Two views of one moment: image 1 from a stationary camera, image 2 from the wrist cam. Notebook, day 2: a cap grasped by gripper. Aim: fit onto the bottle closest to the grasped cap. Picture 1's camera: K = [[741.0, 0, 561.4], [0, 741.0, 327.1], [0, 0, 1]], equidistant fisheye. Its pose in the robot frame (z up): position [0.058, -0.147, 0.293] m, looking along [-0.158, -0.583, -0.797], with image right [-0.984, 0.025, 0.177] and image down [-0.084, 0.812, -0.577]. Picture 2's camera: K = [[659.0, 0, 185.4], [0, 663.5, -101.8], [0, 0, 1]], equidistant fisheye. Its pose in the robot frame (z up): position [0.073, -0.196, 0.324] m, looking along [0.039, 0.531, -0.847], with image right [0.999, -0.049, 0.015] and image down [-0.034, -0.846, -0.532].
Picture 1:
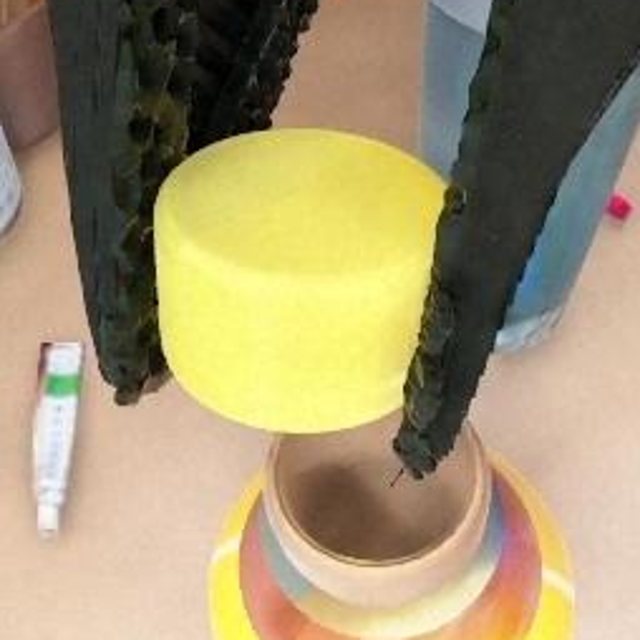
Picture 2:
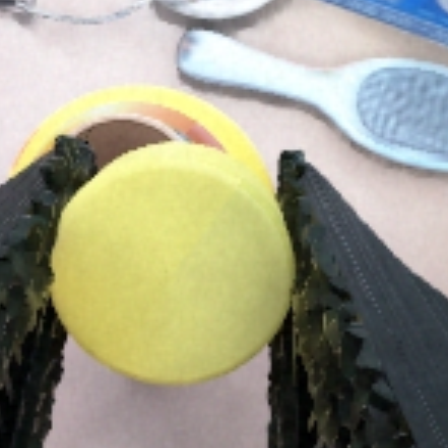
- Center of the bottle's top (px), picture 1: (375, 467)
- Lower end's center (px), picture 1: (302, 327)
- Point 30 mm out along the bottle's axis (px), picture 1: (361, 306)
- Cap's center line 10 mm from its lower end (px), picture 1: (305, 250)
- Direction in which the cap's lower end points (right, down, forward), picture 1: [-0.24, 0.76, 0.60]
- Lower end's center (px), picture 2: (178, 246)
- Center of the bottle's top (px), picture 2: (120, 188)
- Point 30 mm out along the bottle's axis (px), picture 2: (100, 157)
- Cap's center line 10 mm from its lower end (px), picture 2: (172, 264)
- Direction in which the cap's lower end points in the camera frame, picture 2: [0.06, 0.29, 0.96]
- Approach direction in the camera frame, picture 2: [-0.01, 0.53, 0.85]
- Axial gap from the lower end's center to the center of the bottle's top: 11.5 mm
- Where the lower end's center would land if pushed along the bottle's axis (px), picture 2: (177, 249)
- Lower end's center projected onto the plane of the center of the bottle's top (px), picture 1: (312, 383)
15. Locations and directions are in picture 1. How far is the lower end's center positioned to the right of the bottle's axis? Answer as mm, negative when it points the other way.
-5.7
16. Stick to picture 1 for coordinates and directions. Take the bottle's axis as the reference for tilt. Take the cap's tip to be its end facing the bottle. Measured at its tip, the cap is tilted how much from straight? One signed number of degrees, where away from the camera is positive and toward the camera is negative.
-14°
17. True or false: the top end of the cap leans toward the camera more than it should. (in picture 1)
False
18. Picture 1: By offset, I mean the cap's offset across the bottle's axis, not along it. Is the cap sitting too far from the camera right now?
Yes
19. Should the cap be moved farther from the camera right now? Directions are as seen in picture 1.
No
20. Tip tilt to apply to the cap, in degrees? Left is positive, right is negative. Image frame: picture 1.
-9°
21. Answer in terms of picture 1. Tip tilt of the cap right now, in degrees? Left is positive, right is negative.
+9°
